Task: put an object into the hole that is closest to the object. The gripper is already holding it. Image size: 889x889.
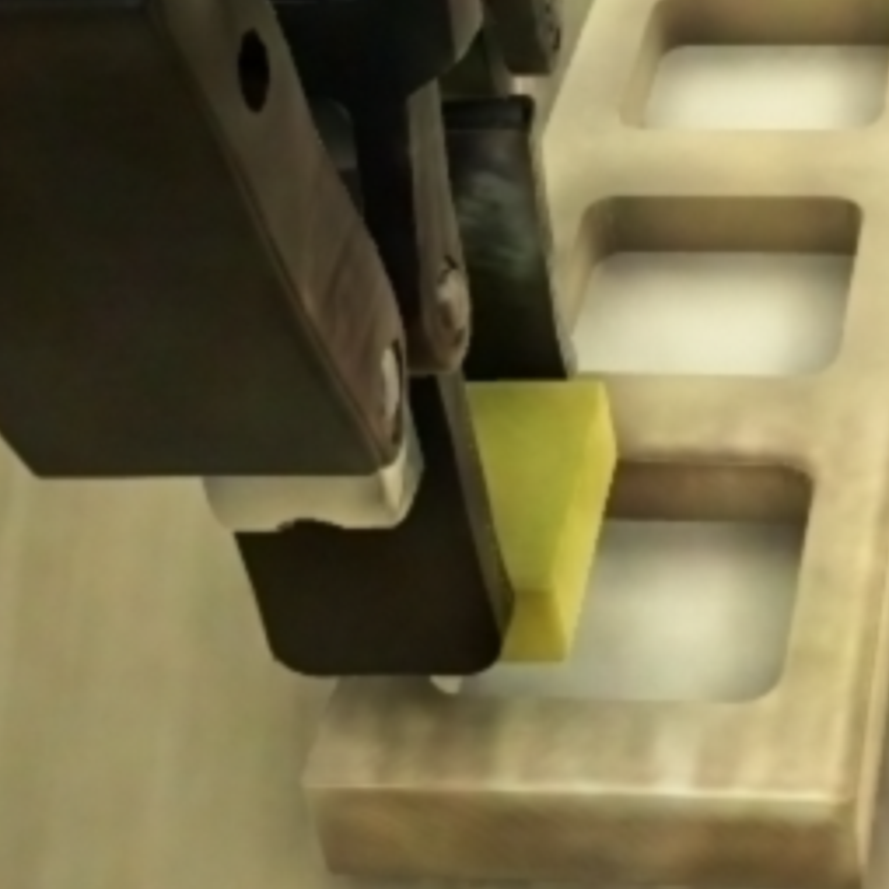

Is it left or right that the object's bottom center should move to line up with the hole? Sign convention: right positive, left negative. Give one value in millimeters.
17.3

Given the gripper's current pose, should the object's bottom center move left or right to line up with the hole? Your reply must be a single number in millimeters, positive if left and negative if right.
-17.3

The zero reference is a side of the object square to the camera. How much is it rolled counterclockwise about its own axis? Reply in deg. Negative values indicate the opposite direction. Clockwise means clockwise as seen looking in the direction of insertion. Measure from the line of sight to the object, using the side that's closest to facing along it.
-21

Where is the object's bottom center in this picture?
(452, 557)

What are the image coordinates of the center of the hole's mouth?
(629, 572)

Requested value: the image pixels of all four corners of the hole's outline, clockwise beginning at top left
(500, 456), (820, 463), (776, 703), (419, 692)

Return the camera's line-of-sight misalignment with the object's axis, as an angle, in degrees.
50°

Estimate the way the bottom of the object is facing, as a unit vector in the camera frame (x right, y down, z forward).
[0.06, 0.80, 0.60]

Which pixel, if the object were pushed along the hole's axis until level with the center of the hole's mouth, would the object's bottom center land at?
(465, 612)

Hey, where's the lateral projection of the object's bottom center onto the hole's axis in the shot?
(619, 518)
